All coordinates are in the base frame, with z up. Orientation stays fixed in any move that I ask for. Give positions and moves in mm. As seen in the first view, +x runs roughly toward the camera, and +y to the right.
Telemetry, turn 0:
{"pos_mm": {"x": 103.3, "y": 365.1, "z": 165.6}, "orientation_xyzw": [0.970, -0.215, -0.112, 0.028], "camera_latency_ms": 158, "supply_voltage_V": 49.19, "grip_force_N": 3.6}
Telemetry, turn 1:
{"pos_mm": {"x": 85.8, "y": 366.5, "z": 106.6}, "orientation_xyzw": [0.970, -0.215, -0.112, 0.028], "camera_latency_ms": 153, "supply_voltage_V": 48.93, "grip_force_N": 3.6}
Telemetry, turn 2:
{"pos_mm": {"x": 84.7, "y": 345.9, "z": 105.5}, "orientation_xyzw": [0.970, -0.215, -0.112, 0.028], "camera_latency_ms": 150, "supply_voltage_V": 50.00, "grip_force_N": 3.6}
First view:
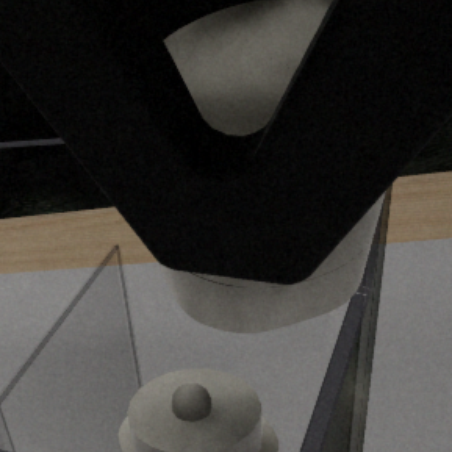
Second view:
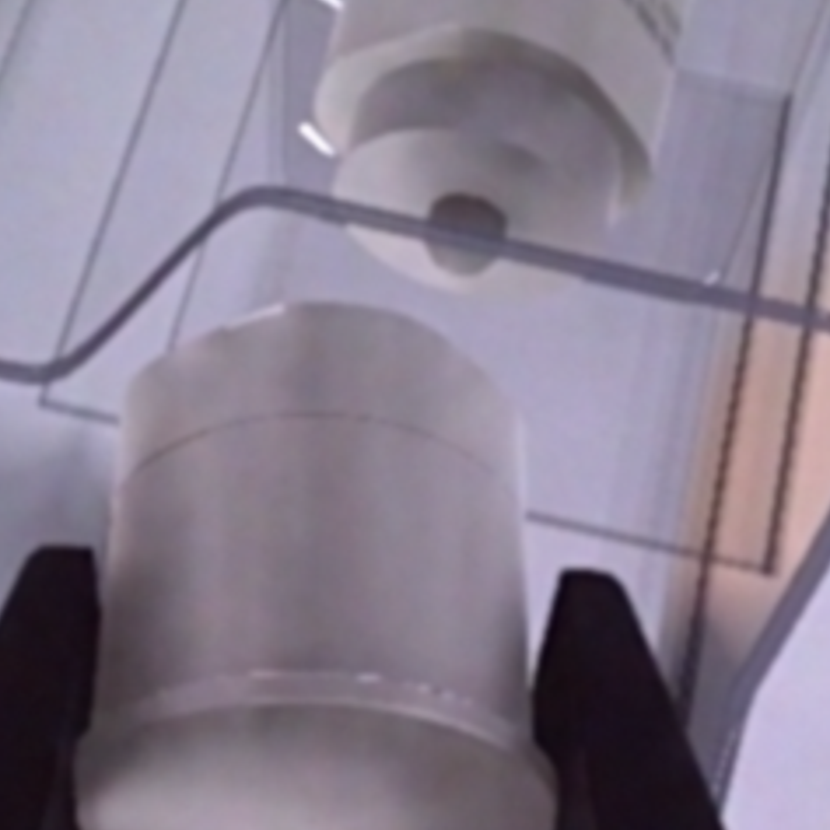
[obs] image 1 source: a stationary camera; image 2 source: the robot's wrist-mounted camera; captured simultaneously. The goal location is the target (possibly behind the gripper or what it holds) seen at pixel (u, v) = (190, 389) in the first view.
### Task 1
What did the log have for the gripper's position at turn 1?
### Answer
{"x": 85.8, "y": 366.5, "z": 106.6}
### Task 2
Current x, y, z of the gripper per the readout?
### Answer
{"x": 84.7, "y": 345.9, "z": 105.5}
